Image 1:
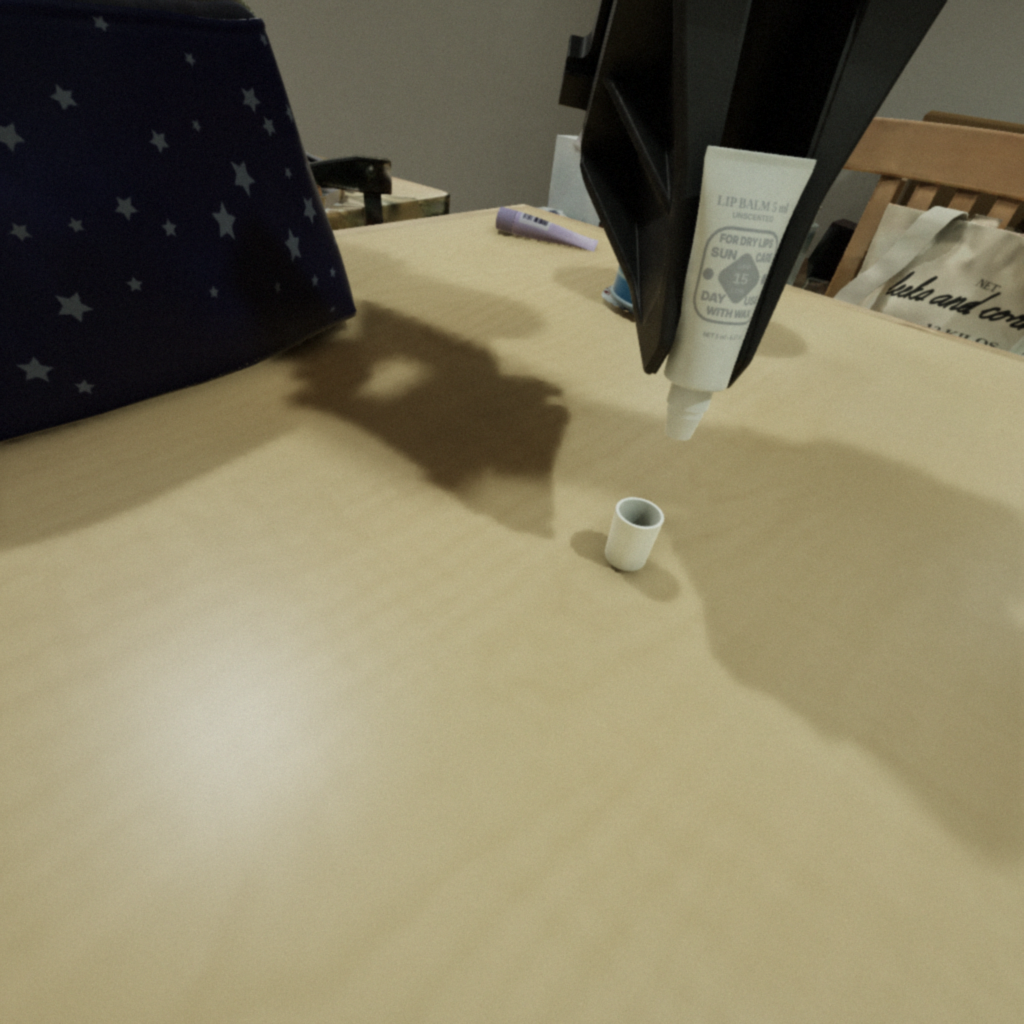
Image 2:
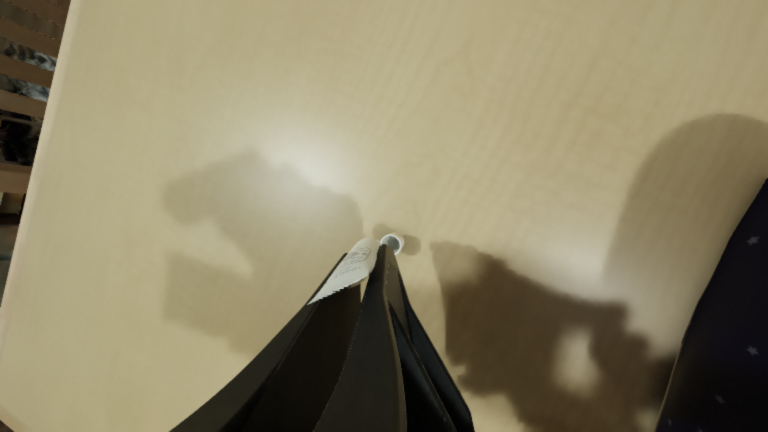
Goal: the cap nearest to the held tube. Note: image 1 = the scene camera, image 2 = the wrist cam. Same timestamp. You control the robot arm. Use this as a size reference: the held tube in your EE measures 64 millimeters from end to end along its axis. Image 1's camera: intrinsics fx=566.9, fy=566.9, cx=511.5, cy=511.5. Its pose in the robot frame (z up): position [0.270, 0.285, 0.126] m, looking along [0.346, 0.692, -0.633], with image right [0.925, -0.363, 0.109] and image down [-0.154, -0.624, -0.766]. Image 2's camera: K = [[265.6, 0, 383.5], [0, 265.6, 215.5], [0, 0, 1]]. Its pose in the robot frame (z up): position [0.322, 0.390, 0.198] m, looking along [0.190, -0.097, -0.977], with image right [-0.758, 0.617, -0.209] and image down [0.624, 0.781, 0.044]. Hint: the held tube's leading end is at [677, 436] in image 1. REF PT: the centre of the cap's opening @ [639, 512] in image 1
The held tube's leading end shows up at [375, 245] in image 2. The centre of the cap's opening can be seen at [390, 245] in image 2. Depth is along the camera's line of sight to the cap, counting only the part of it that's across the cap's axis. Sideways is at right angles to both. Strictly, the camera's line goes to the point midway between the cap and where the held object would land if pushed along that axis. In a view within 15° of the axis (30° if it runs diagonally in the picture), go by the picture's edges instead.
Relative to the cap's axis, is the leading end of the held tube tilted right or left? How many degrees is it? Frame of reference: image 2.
left, 1°

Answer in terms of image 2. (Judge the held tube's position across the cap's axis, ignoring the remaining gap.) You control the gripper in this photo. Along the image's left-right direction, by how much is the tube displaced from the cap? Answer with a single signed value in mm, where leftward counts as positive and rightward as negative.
+2.7 mm

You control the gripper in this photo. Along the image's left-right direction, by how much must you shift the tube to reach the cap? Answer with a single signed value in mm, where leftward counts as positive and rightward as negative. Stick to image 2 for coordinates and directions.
-2.7 mm

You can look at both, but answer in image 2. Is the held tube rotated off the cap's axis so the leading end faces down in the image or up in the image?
up

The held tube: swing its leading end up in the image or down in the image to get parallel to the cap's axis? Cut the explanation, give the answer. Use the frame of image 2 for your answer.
down

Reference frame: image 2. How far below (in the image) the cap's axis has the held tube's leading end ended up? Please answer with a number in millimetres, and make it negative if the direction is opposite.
-4.8
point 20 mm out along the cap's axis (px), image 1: [657, 458]
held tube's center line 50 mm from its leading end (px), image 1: [741, 228]
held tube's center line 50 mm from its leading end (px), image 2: [348, 276]
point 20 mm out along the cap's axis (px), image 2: [384, 250]
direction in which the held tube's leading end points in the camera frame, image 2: [0.19, -0.14, 0.97]
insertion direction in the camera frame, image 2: [0.21, -0.04, 0.98]
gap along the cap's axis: 31.0 mm
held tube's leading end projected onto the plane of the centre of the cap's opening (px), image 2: [386, 238]
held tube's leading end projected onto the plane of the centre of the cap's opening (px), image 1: [646, 524]

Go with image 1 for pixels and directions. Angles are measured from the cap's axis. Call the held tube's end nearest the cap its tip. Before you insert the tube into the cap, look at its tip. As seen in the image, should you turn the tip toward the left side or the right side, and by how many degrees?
The left side, 2 degrees

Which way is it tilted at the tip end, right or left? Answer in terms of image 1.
right
